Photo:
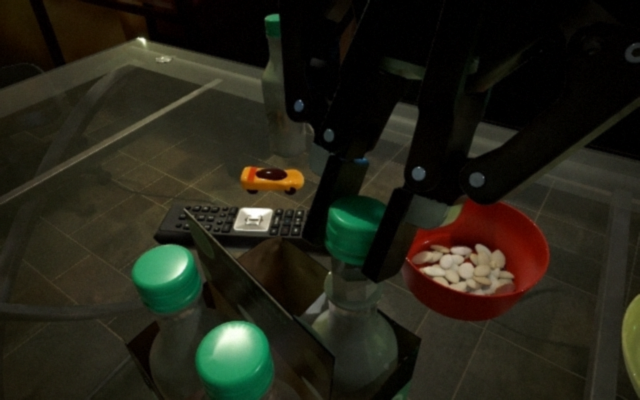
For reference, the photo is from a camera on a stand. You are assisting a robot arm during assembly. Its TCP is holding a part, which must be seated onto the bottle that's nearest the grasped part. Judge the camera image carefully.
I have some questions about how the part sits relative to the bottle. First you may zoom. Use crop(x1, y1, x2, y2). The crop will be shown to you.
crop(300, 200, 410, 310)
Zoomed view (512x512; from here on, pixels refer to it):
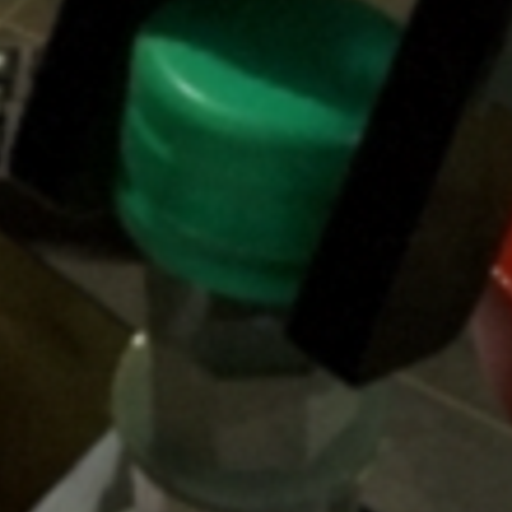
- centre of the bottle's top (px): (253, 294)
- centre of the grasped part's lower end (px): (259, 208)
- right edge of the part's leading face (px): (407, 229)
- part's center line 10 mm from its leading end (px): (277, 115)
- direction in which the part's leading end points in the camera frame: [-0.11, 0.84, 0.52]
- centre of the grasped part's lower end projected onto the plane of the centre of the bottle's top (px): (256, 296)

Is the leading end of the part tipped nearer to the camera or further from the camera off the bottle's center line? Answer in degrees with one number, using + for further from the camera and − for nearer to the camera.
-9

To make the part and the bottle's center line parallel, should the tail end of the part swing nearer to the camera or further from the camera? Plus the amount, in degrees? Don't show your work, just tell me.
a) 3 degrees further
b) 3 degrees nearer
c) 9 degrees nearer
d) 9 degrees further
c

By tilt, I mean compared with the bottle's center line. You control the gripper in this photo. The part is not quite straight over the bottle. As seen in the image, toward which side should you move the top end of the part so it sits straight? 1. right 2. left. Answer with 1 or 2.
2

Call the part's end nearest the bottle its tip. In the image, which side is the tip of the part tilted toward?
Left
